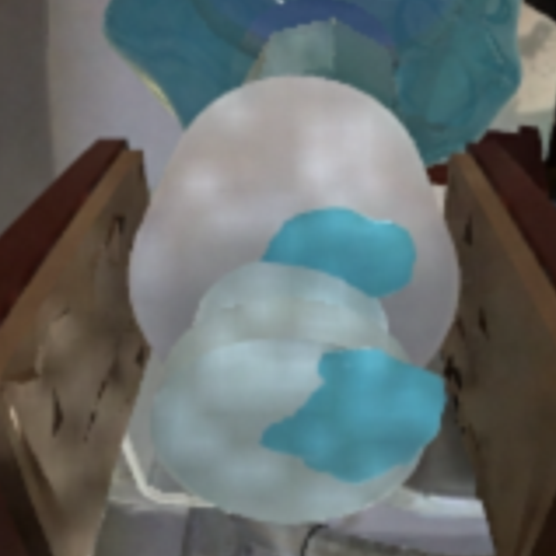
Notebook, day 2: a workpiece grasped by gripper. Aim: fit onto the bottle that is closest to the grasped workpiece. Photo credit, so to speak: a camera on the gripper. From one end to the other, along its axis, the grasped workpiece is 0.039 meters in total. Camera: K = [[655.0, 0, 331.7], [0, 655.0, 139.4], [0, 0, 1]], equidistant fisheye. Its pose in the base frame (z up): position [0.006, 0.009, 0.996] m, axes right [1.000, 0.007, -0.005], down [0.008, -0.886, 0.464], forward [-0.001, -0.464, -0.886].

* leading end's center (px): [296, 202]
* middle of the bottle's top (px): [319, 154]
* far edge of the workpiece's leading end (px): [290, 309]
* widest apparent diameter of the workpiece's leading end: 259 px
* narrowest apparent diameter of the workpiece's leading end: 233 px
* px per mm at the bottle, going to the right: 7.5
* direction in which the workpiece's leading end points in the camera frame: [-0.03, -0.36, 0.93]
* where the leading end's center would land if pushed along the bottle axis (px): [301, 154]
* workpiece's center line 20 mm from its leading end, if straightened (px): [285, 319]
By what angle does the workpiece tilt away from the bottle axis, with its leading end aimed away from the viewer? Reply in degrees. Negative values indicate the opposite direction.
7
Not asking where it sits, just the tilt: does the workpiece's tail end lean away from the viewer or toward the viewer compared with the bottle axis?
toward
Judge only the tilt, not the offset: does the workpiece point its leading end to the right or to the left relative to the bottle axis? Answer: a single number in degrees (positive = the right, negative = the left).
-2
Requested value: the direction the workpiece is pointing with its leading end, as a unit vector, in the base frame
[-0.04, -0.12, -0.99]
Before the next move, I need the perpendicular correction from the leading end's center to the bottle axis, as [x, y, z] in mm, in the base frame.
[2.4, 0.0, 0.0]
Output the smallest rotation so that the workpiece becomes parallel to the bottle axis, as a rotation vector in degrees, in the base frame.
[7, -2, 0]
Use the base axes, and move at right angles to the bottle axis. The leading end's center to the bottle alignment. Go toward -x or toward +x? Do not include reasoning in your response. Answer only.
+x
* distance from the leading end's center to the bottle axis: 2.4 mm
